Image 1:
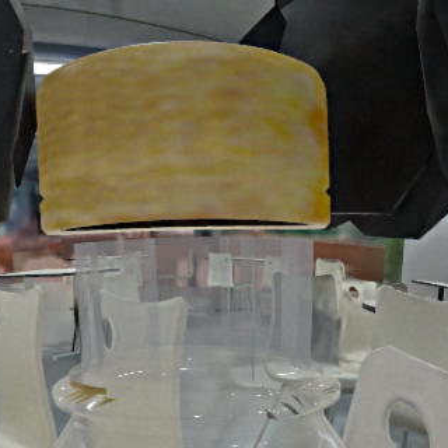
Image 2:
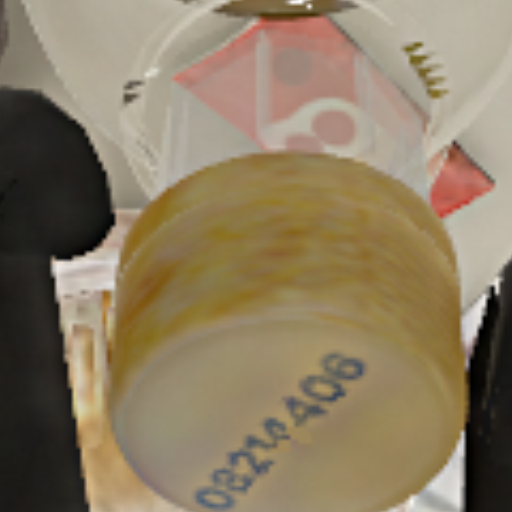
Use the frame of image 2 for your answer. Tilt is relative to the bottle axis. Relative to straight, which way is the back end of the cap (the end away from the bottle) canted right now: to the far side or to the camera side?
Far side

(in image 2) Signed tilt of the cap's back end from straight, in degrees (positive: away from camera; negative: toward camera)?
+2°

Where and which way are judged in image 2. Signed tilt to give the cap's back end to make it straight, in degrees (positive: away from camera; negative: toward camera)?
-2°

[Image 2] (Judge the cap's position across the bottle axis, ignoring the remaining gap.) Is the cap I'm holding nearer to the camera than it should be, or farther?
It's farther than it should be.

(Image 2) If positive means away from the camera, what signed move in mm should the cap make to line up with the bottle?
-3.3 mm

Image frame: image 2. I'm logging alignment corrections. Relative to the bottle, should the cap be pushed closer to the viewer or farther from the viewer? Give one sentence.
It should be pushed closer to the viewer.
